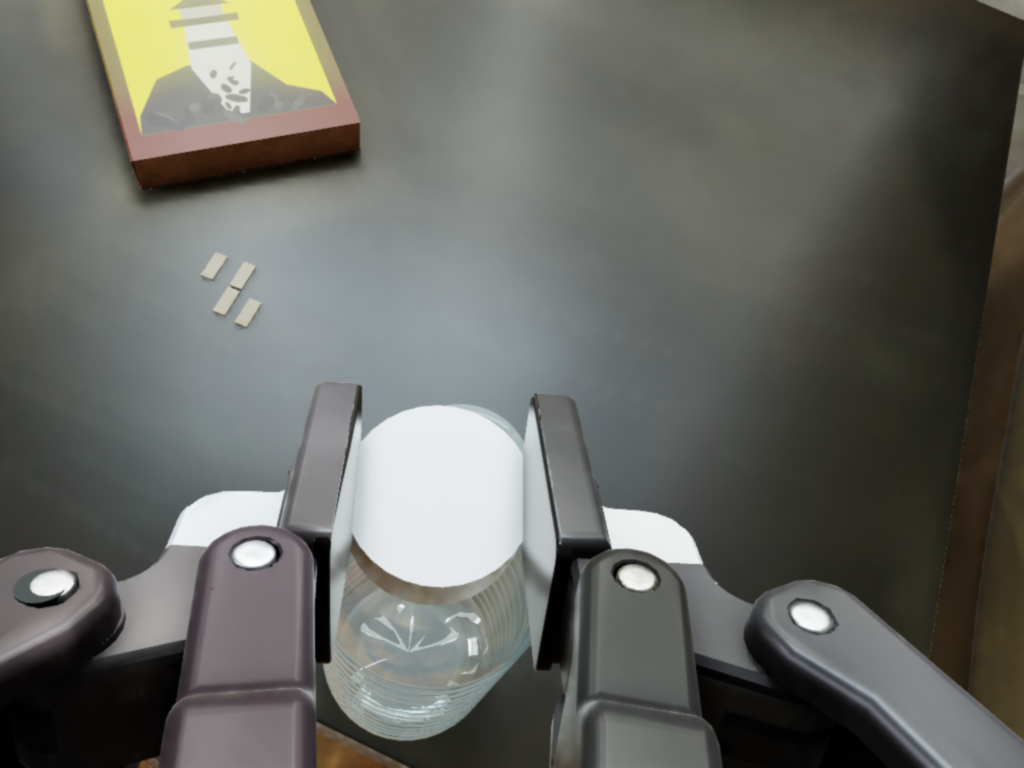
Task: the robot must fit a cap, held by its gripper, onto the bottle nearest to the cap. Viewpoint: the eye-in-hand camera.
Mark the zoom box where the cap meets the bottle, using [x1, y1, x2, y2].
[190, 330, 590, 730]
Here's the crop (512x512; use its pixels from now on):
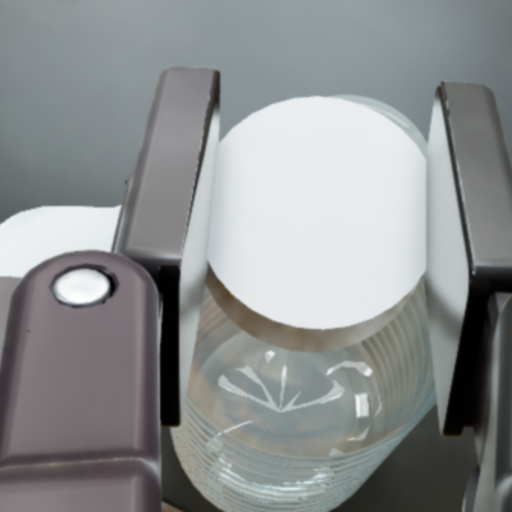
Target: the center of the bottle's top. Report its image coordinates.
(349, 173)
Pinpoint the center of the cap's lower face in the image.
(312, 238)
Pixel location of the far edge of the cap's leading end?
(339, 137)
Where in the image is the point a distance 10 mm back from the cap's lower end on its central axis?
(318, 212)
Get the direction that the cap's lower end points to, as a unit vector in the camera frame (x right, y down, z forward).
[-0.15, 0.45, 0.88]
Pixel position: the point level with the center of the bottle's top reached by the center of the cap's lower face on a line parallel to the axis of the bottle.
(308, 256)
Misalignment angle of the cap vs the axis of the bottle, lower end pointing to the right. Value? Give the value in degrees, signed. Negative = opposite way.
0
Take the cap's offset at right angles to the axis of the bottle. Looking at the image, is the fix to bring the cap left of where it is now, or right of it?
The fix is to bring it right.
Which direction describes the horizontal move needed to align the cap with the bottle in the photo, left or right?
Right
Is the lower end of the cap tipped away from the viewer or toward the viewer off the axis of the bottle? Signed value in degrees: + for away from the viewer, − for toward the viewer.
1
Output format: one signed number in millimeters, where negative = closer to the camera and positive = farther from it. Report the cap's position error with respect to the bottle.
-13.3
